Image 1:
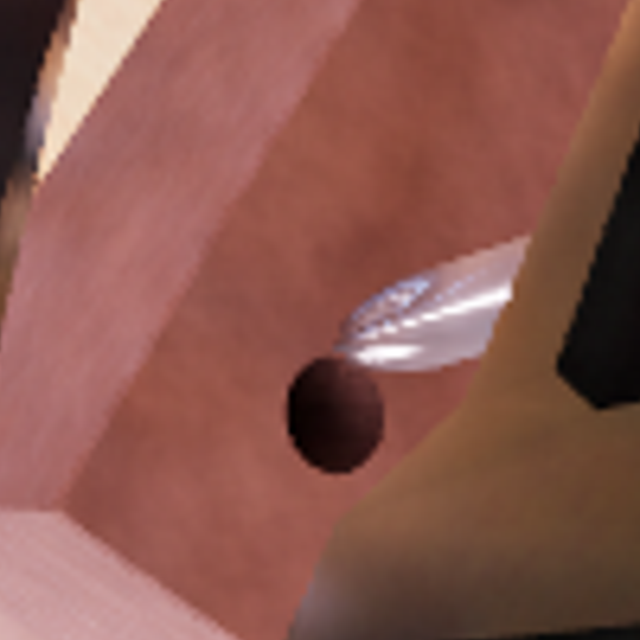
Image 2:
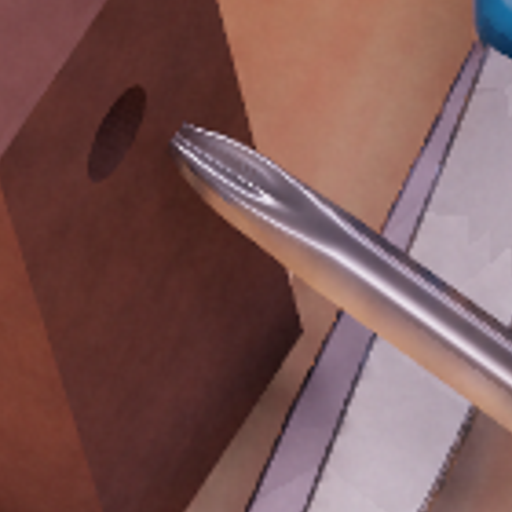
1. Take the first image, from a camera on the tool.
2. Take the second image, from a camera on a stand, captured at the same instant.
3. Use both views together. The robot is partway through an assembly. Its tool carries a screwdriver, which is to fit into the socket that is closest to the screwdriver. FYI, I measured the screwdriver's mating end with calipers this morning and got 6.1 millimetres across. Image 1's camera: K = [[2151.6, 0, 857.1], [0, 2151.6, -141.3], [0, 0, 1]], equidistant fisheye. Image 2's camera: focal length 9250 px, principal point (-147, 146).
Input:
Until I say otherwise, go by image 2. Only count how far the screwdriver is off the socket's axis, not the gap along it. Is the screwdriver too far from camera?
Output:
Yes

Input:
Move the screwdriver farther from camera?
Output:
No

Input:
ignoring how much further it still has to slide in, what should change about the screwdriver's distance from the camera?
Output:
make it closer

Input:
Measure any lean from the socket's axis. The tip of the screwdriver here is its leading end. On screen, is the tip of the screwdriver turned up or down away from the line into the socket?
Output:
up

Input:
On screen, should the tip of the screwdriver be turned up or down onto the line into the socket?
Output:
down

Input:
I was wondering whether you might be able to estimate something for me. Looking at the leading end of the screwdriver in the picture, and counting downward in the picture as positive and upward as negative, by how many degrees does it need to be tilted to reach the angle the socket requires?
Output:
+10°

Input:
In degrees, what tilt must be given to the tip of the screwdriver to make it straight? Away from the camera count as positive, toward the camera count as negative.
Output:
+13°

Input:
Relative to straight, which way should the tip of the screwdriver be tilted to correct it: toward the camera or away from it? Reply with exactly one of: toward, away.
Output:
away

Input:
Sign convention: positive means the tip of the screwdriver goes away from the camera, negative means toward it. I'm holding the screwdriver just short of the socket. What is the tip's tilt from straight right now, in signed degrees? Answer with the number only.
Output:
-13

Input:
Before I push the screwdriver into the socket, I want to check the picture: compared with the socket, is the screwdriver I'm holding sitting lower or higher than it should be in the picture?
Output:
higher

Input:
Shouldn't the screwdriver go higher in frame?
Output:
No
